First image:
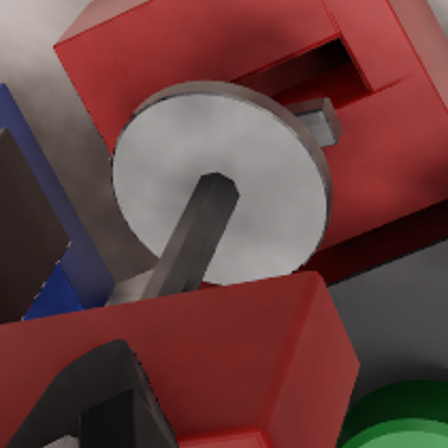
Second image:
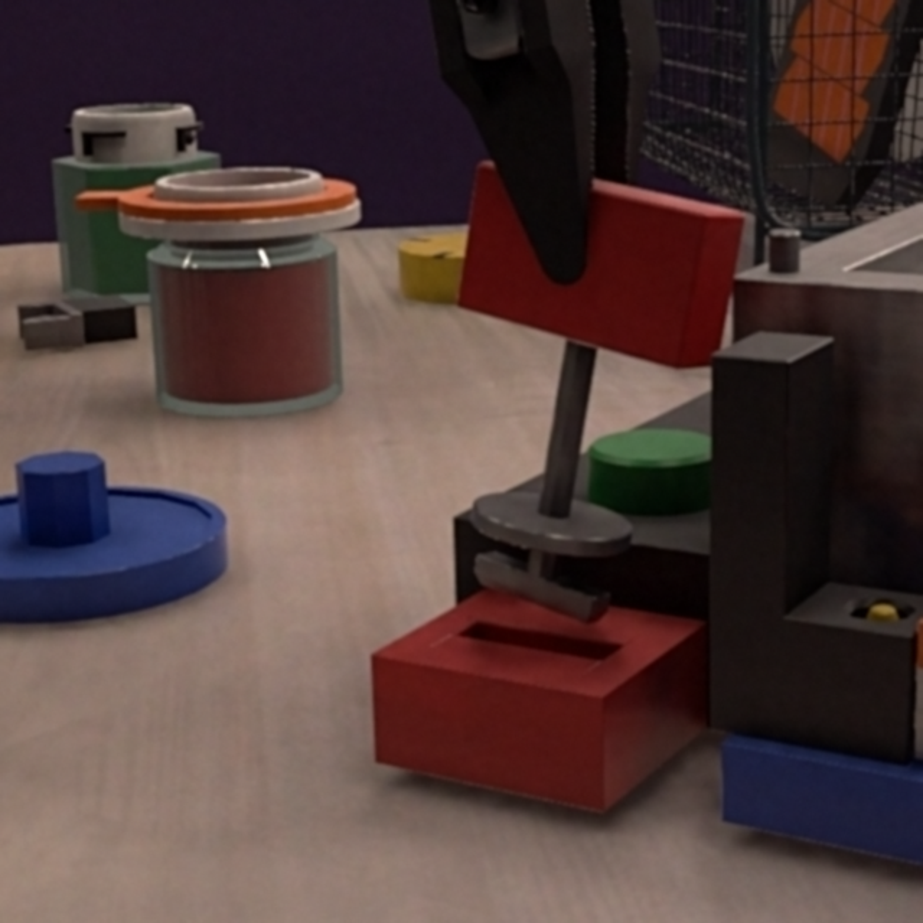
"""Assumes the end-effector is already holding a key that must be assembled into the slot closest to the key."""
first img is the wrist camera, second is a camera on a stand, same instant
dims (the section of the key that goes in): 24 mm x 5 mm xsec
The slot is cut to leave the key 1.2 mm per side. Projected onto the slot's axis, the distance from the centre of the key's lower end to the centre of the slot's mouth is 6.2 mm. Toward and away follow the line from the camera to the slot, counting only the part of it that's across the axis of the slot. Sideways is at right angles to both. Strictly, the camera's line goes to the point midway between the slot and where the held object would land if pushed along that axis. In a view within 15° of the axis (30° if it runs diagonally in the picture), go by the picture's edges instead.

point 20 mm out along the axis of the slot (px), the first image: [229, 168]
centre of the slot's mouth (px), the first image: [259, 106]

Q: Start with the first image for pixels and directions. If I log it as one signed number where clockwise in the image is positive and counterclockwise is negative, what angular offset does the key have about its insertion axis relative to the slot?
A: 8.4°
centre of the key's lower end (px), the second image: [538, 603]
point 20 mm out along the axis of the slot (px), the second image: [535, 521]

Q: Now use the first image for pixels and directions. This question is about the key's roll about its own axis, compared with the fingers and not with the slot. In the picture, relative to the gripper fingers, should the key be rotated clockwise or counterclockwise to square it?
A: It should be rotated counterclockwise.

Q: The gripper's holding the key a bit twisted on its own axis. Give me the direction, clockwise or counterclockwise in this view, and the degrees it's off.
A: Clockwise, 7.1°
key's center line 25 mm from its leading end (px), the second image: [563, 454]

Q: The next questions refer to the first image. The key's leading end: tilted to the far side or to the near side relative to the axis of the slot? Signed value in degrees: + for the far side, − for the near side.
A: -10.4
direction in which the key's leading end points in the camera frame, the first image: [0.33, -0.35, 0.88]
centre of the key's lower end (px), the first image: [249, 125]
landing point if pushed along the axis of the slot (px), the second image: [538, 639]

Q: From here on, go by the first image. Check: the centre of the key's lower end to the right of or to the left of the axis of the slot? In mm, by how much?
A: 0.1 mm left
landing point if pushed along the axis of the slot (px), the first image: [258, 106]
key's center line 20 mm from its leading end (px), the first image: [205, 216]

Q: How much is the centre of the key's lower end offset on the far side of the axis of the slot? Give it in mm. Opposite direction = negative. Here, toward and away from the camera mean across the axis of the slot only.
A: 0.2
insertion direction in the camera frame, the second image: [0.03, 0.97, 0.25]
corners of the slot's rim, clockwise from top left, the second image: [454, 634], [478, 620], [622, 644], [600, 659]
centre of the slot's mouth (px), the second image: [537, 639]
